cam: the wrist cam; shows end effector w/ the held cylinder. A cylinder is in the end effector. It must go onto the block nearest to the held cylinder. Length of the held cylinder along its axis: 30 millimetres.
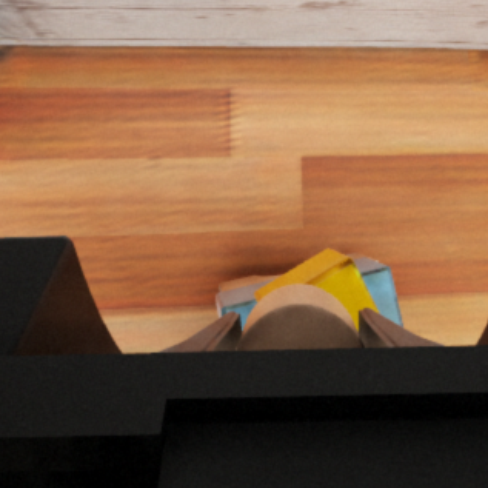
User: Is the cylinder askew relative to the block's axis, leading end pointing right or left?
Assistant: right
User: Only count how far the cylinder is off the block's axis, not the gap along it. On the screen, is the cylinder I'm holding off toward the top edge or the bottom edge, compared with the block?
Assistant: top
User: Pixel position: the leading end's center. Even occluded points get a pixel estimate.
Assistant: [300, 348]
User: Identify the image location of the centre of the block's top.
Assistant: [332, 330]
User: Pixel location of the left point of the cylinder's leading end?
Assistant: [240, 348]
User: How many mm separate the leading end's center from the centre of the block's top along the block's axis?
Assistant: 29 mm
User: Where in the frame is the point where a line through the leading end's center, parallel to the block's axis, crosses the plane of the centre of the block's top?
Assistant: [280, 322]
